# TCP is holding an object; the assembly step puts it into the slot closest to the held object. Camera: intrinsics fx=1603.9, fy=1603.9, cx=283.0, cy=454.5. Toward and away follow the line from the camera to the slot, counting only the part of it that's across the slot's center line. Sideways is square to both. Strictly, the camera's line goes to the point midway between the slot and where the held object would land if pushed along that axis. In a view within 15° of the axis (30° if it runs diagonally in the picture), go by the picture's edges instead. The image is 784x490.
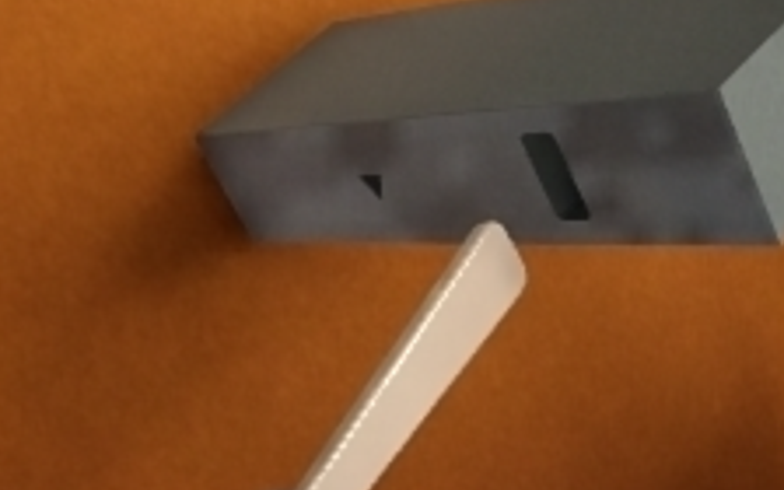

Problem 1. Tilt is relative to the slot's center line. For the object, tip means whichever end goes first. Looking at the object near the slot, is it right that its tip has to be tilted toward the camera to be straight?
Yes

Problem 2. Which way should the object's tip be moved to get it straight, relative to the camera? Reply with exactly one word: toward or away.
toward

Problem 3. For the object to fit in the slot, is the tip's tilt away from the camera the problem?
Yes

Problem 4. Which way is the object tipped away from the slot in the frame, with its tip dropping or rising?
rising

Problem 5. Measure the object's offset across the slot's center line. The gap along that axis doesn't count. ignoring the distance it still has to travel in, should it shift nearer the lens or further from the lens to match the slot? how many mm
further from the lens, 10 mm

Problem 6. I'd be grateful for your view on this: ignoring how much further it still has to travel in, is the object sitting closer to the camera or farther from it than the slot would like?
closer
